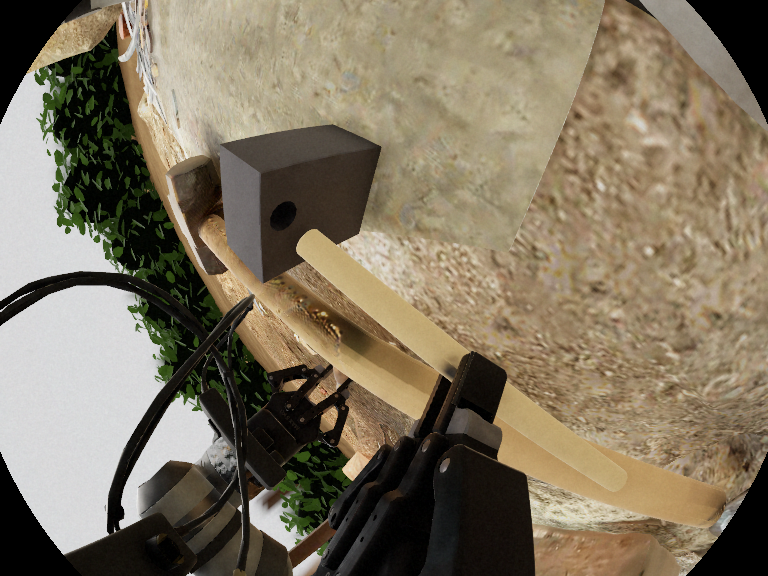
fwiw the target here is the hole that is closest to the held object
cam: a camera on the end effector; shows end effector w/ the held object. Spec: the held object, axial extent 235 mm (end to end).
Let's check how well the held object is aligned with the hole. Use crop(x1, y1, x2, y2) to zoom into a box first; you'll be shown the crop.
crop(250, 180, 400, 330)
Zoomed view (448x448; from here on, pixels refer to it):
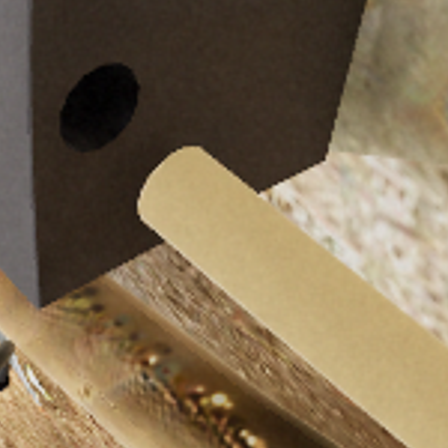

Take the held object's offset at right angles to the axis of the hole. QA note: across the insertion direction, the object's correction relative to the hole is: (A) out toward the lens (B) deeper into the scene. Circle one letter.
A

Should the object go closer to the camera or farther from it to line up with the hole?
Closer

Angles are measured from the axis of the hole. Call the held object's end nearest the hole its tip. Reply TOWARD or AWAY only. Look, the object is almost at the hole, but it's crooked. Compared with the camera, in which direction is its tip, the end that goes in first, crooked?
TOWARD
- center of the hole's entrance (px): (100, 108)
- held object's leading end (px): (164, 178)
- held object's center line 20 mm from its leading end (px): (262, 256)
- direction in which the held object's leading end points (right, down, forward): [-0.78, -0.62, 0.07]
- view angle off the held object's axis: 68°
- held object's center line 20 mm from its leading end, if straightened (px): (252, 251)
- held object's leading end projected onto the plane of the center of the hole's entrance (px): (113, 136)
